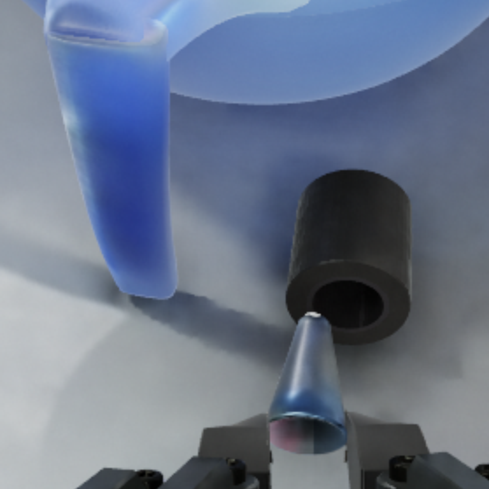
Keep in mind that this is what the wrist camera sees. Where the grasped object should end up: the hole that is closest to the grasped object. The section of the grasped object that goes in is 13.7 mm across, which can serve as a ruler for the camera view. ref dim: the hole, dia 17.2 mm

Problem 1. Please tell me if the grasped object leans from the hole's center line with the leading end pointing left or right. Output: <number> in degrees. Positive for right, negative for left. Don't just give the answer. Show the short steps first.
Leading end at (314, 315)
30 mm back along its center line: (305, 433)
If it were straight, that would be at (304, 422)
The difference has a component of 1.8 px right
At about 4.74 px/mm, that's 1.8 / 4.74 = 0.4 mm
Its tail end leans asin(0.4 / 30) = 1° that way, so its leading end points left
Answer: -1
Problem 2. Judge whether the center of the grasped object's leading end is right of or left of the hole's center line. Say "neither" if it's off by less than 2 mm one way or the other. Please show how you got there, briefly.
Leading end at (314, 315), hole at (347, 305)
Gap along the axis ≈ 10.5 mm
Pushed straight in, it lands at (318, 282)
Its miss has a component of 31.3 px left
Scale that way ≈ 4.2 px/mm
Offset = 31.3 / 4.2 = 7.5 mm
Answer: Left
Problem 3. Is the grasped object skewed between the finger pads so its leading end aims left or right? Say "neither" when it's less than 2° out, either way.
Right
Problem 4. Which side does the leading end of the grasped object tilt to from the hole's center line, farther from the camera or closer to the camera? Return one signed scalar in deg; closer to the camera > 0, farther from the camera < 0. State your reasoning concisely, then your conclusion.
If it were straight, the grasped object would be seen about 48° from end-on
It's seen about 56° from end-on
Its tail end leans 56 - 48 = 8° farther from the camera, so its leading end points closer to the camera
Answer: 8
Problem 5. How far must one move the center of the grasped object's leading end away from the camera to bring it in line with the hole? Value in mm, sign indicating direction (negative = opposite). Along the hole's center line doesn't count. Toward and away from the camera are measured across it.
6.9
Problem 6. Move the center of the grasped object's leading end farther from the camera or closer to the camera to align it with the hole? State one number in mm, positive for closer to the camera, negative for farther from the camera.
-6.9
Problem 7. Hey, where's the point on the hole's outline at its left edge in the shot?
(312, 301)
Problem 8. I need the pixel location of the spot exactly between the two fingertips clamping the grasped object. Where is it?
(304, 424)
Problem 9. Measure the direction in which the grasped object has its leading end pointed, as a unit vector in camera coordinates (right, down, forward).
[0.09, -0.80, 0.59]
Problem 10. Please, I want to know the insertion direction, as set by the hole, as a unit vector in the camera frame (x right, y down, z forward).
[0.11, -0.71, 0.70]
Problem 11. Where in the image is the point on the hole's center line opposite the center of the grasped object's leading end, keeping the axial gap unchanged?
(345, 338)
